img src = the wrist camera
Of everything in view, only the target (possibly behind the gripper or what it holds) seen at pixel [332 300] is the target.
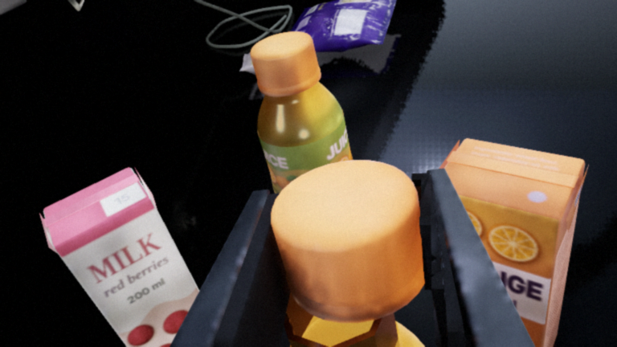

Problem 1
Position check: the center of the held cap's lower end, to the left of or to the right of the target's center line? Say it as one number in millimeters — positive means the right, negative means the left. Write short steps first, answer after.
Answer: Leading end at (356, 266), target at (332, 300)
Gap along the axis ≈ 5.8 mm
Pushed straight on, it lands at (360, 283)
Its miss has a component of 31.3 px to the right
Scale that way ≈ 4.45 px/mm
Offset = 31.3 / 4.45 = 7.0 mm
So: 7.0

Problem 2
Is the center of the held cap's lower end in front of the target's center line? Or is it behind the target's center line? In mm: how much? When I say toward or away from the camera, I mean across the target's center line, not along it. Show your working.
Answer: Leading end at (356, 266), target at (332, 300)
Gap along the axis ≈ 5.8 mm
Pushed straight on, it lands at (360, 283)
Its miss has a component of 9.2 px away from the viewer
Scale that way ≈ 3.54 px/mm
Offset = 9.2 / 3.54 = 2.6 mm
So: 2.6 mm behind

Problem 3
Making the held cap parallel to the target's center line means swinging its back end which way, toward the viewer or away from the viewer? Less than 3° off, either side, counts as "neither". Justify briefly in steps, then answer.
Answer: If it were straight, the held cap would be seen about 42° from end-on
It's seen about 47° from end-on
Its back end leans 47 - 42 = 5° away from the viewer, so its leading end points toward the viewer
So: toward

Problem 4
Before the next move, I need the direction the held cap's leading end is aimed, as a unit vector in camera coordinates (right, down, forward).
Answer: [0.22, 0.83, 0.52]

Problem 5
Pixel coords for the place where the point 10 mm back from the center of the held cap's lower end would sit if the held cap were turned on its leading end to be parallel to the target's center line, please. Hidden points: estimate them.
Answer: (349, 234)
